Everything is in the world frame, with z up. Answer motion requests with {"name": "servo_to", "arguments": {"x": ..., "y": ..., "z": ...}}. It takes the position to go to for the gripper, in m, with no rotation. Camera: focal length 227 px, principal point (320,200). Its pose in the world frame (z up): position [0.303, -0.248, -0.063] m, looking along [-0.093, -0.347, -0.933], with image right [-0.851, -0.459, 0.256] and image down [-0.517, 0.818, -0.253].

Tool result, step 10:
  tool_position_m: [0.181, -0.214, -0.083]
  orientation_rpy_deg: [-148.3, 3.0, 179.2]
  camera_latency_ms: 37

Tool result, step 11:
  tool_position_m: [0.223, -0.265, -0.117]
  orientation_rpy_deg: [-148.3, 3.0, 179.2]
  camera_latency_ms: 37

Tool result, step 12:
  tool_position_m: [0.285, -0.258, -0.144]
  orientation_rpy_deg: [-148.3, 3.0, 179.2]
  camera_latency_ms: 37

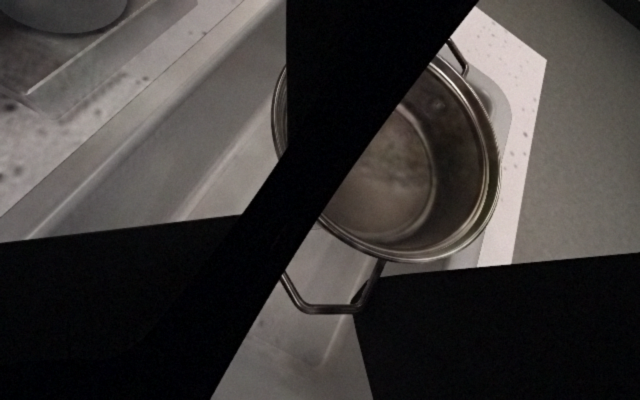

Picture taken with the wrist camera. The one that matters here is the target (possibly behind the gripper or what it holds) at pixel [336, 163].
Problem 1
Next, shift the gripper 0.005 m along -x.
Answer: {"name": "servo_to", "arguments": {"x": 0.280, "y": -0.258, "z": -0.144}}
